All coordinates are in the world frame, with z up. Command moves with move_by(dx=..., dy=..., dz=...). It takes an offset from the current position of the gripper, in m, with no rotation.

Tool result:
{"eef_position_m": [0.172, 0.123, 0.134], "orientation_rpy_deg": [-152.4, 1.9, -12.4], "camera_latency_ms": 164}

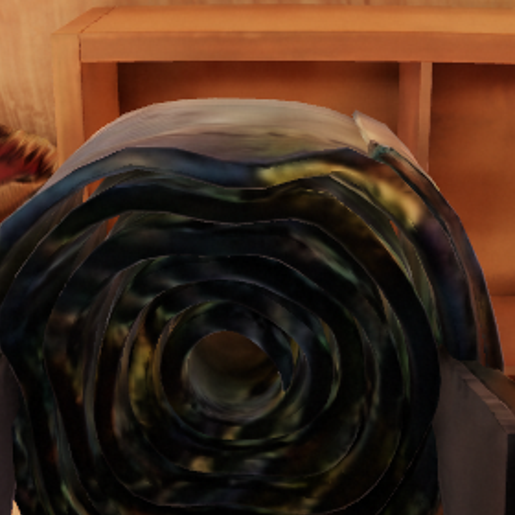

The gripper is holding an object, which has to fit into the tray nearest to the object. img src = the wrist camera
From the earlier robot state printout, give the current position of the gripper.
[0.172, 0.123, 0.134]
